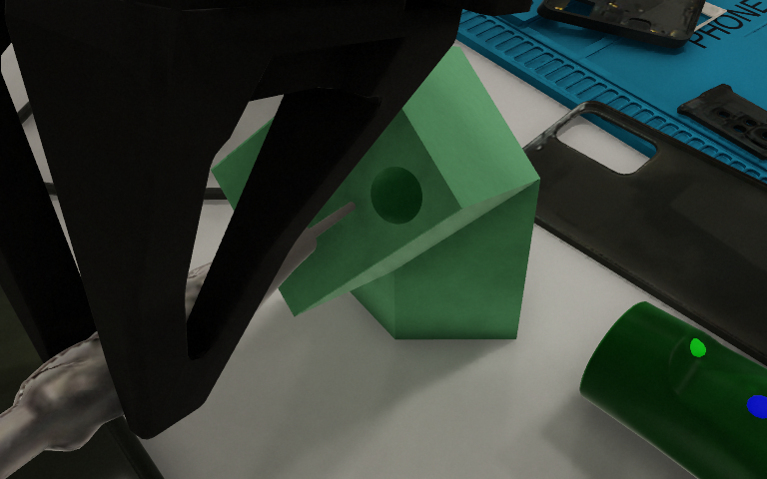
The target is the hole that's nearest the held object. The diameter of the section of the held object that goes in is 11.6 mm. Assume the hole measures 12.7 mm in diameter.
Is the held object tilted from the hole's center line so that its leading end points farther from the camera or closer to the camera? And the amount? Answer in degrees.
9° closer
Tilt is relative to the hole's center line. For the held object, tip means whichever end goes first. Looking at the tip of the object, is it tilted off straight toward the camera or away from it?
Toward
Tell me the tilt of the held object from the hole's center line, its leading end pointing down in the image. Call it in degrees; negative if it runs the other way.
-12
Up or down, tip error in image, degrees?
Up 12°
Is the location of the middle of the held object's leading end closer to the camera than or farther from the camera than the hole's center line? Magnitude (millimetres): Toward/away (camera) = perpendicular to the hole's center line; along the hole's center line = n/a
10.9 mm farther
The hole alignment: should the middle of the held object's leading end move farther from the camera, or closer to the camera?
closer
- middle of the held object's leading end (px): (352, 205)
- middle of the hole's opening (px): (396, 195)
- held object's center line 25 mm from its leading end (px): (283, 253)
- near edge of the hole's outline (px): (421, 188)
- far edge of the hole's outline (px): (371, 202)
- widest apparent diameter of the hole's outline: 58 px
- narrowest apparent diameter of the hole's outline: 51 px
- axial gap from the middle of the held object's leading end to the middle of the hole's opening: 1.1 mm
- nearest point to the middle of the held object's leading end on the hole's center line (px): (393, 196)
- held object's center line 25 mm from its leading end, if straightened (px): (288, 224)
